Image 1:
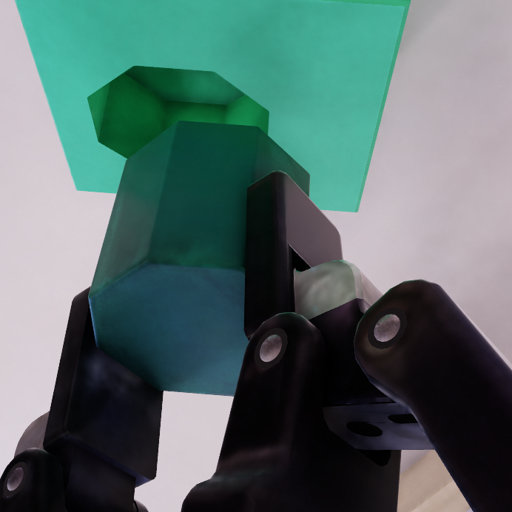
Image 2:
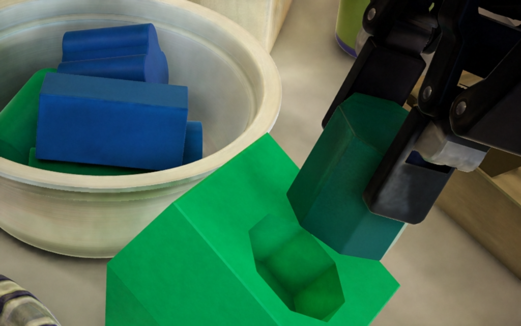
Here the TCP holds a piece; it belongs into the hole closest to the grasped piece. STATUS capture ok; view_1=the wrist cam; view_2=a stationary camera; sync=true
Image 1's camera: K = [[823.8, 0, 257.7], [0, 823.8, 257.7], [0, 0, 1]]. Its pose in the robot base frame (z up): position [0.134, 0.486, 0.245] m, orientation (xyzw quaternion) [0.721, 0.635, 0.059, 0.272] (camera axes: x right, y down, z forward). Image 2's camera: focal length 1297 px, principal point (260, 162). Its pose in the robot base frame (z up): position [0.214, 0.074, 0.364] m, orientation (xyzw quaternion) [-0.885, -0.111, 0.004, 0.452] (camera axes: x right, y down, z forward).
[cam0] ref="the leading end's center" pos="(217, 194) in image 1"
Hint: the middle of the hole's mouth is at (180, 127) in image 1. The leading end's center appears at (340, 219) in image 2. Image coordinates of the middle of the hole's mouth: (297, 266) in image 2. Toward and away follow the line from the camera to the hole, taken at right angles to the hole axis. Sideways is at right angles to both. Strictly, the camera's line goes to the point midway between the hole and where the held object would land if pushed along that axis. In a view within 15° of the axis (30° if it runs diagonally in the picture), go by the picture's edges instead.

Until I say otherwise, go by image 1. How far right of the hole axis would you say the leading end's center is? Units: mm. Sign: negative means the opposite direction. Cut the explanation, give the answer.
+10.3

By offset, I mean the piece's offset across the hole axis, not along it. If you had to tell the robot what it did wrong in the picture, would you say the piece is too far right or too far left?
I'd say it's too far right.

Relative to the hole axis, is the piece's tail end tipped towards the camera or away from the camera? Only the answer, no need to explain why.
towards
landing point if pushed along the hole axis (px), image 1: (226, 124)
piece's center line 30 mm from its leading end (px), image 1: (201, 298)

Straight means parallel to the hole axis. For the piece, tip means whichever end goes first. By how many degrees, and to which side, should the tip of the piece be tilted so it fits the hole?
2° to the left

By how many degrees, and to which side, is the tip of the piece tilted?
2° to the right
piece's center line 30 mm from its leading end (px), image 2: (382, 152)
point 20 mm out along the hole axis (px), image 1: (169, 200)

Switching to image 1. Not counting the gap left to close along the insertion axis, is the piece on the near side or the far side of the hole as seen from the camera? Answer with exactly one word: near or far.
near

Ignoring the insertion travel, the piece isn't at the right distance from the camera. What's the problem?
It's too close to the camera.
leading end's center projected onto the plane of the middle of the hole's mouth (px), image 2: (304, 249)
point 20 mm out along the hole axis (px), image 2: (336, 235)

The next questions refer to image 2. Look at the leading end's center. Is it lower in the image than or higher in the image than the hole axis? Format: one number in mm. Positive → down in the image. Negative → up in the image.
-3.1

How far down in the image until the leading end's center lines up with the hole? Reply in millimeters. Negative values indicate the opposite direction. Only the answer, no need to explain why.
+3.1
